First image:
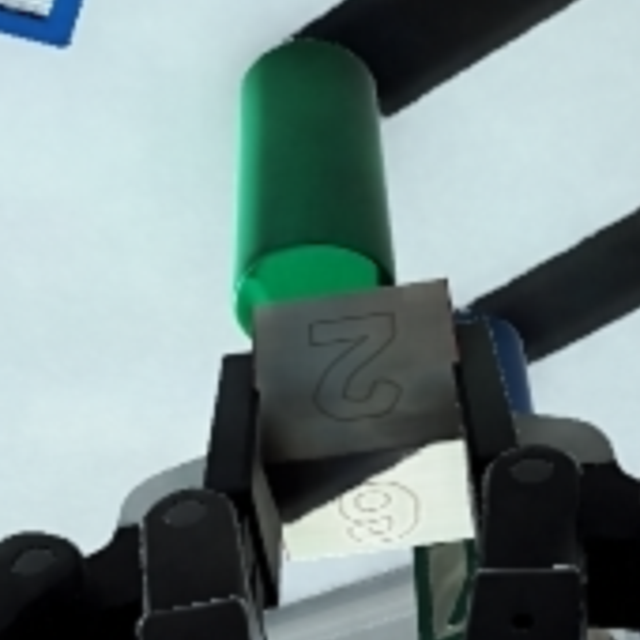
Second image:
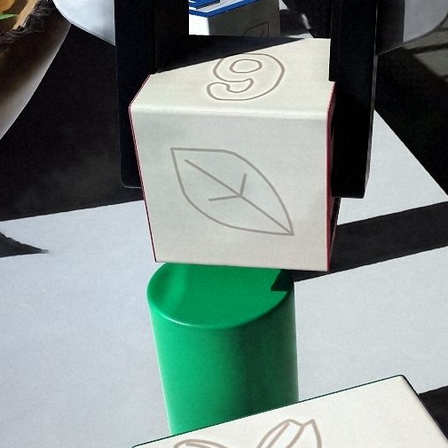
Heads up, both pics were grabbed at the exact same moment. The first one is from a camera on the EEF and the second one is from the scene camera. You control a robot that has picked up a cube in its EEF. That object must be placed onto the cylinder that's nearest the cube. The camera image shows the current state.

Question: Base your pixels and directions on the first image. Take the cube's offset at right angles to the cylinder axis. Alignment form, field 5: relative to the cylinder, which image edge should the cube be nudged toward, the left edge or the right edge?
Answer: Left edge
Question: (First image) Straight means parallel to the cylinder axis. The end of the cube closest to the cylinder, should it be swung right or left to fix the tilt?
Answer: It should be swung right.
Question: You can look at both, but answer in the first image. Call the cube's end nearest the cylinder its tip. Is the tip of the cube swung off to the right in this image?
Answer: No.
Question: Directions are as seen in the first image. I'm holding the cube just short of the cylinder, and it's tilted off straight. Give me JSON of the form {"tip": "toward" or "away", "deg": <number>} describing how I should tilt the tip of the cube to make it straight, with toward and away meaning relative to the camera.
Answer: {"tip": "away", "deg": 5}
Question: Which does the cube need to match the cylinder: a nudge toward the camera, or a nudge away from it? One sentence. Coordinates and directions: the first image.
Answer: It needs a nudge away from the camera.
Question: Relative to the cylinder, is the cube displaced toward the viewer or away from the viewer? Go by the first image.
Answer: Toward the viewer
